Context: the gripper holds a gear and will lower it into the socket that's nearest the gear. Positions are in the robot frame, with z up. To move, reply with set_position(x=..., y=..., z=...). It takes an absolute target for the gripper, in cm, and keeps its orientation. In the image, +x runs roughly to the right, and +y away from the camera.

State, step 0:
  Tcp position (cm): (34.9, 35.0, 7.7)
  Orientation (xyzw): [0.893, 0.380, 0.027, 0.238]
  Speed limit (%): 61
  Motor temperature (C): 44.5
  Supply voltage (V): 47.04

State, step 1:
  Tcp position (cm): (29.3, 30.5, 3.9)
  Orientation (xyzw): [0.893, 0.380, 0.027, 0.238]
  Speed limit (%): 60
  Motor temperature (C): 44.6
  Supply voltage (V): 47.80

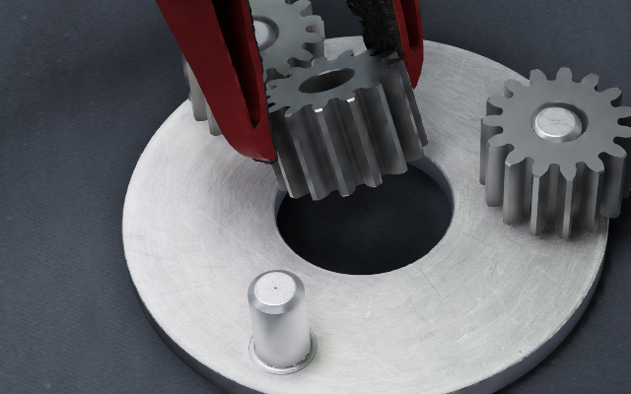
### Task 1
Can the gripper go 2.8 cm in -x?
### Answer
set_position(x=26.5, y=30.5, z=3.9)
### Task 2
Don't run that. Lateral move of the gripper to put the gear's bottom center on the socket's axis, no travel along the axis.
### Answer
set_position(x=29.5, y=30.8, z=3.9)
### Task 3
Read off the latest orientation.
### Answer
[0.893, 0.380, 0.027, 0.238]
